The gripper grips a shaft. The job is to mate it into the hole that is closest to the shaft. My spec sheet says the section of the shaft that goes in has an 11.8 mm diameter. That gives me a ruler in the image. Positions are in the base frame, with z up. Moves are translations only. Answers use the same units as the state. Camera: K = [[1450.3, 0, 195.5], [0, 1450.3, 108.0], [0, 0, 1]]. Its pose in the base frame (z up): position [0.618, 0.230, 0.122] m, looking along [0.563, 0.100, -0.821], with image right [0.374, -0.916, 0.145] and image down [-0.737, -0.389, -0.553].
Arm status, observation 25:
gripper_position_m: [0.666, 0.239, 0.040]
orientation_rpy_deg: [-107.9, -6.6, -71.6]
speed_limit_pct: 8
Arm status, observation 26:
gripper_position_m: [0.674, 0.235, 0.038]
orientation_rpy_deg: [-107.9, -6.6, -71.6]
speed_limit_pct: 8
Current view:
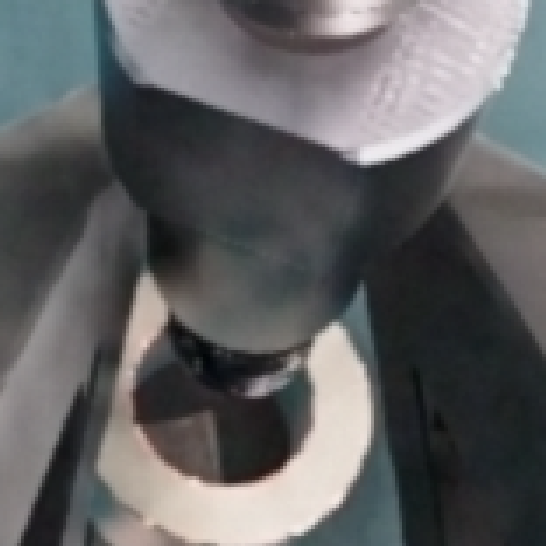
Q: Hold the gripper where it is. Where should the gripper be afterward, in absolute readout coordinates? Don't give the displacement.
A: [0.674, 0.235, 0.038]

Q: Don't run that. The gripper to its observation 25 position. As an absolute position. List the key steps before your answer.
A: Now at [0.674, 0.235, 0.038]
Move by [-0.008, 0.004, 0.002]
x: 0.674 - 0.008 = 0.666
y: 0.235 + 0.004 = 0.239
z: 0.038 + 0.002 = 0.040
So: [0.666, 0.239, 0.040]

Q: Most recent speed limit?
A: 8%

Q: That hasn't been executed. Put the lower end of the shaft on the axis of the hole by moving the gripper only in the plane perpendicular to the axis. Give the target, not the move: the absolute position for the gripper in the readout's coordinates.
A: [0.672, 0.234, 0.038]
